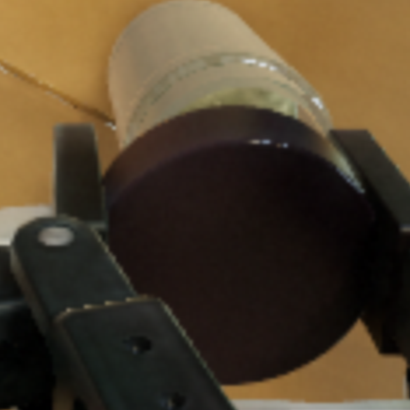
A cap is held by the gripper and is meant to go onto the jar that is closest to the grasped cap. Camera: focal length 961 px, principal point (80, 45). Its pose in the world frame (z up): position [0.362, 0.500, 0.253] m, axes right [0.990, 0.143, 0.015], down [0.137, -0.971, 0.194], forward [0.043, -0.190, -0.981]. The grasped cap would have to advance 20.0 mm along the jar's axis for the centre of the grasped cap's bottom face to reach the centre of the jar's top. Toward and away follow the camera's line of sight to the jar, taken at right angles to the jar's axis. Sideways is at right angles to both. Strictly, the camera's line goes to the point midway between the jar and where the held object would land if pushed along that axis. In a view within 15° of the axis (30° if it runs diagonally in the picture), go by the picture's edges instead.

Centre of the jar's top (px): (241, 179)
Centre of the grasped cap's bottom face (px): (223, 227)
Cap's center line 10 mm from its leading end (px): (234, 263)
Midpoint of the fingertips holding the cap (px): (205, 172)
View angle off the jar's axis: 22°
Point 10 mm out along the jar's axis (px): (252, 198)
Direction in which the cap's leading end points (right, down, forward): [-0.03, -0.37, 0.93]
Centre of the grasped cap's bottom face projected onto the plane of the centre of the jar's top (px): (205, 185)
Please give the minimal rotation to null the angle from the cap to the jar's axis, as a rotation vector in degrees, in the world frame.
[-10, -2, 0]
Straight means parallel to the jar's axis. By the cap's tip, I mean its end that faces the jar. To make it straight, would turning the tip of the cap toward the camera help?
No
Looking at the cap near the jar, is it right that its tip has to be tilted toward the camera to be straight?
No
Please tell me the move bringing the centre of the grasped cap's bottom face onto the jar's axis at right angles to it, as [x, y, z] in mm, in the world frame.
[6.3, 2.2, 0.0]
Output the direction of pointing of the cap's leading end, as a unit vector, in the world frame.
[-0.04, 0.18, -0.98]
